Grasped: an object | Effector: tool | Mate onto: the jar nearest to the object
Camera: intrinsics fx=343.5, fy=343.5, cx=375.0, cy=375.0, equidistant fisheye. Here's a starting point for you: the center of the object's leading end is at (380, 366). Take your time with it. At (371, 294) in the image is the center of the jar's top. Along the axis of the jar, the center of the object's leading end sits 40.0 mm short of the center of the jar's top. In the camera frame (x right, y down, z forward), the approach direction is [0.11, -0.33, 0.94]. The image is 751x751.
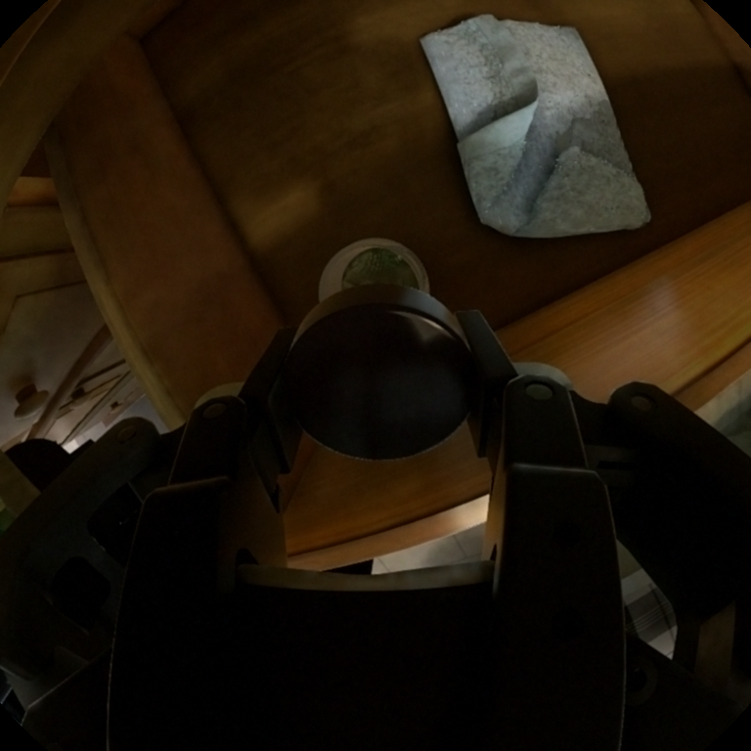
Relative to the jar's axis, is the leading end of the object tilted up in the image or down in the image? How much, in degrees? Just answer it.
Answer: up, 16°
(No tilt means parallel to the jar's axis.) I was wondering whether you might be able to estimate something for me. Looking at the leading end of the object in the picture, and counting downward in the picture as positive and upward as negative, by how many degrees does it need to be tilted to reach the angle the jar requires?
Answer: +16°
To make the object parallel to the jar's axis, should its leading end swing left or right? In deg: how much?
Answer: right, 5°
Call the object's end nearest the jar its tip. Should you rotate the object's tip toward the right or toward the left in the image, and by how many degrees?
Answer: Toward the right, 5°
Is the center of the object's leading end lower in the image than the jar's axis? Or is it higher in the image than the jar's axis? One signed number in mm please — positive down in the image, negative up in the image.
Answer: 13.4
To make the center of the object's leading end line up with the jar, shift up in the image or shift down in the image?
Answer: up
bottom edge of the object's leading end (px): (379, 430)
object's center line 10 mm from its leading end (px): (379, 391)
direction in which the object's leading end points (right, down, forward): [0.02, -0.58, 0.81]
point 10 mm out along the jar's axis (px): (367, 298)
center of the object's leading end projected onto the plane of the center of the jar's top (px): (390, 332)
